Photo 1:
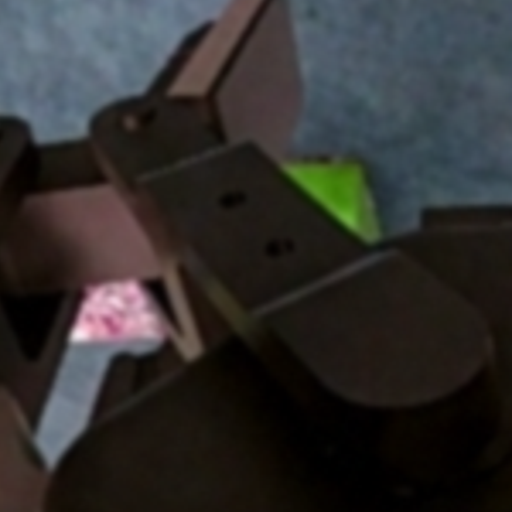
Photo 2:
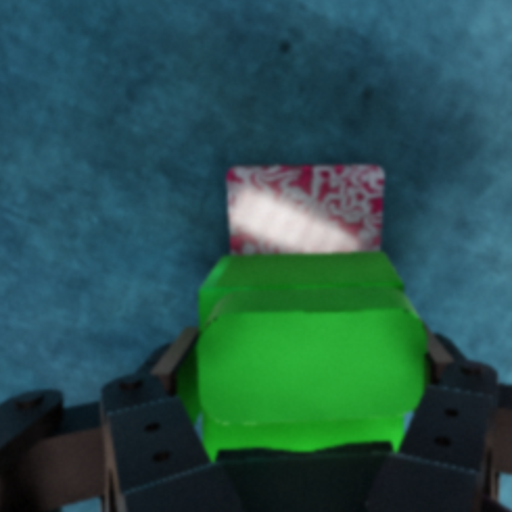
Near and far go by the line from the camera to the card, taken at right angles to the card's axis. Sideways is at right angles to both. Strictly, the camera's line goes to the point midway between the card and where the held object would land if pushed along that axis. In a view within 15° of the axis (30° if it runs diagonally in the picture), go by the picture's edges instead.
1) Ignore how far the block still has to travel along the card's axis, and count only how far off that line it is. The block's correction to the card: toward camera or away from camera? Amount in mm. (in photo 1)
Away from camera, 19.1 mm.
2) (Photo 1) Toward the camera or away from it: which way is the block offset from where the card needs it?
Toward
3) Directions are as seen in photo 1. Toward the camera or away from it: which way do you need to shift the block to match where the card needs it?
Away
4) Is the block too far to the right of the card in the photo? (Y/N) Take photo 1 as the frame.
N
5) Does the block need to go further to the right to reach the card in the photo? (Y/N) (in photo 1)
Y
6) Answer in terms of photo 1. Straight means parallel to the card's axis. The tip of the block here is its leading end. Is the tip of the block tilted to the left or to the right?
The tip is tilted to the left.
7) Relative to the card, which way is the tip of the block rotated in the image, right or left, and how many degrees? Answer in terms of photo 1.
Left, 6 degrees
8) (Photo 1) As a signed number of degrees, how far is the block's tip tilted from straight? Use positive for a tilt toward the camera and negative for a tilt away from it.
+11°
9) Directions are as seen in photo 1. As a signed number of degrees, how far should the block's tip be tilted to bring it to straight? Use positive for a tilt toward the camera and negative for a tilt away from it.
-11°
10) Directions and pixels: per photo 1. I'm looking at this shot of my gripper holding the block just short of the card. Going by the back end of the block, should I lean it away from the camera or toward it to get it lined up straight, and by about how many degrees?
Toward the camera, 11°
